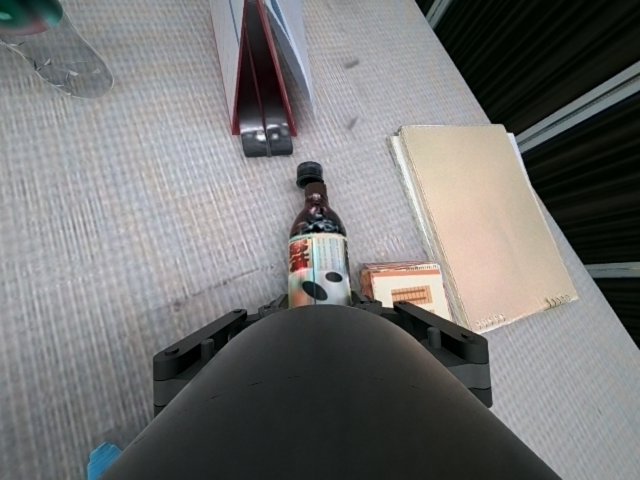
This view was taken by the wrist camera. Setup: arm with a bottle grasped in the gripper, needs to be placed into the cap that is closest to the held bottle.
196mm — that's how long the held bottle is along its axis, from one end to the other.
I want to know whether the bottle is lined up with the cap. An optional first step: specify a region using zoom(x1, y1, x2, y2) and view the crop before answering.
zoom(240, 160, 360, 280)
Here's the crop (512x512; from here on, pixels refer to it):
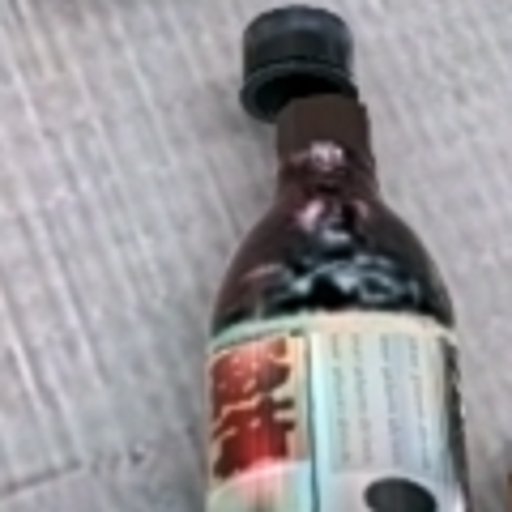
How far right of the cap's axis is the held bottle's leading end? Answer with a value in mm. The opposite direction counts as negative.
6
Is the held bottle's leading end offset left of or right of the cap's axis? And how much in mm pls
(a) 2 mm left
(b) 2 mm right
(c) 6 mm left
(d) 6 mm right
d
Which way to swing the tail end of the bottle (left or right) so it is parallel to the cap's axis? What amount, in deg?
0 degrees
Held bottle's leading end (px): [323, 119]
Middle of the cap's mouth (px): [299, 99]
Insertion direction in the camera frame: [-0.04, -0.97, 0.23]
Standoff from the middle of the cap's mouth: 6 mm
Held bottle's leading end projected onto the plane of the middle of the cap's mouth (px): [322, 99]
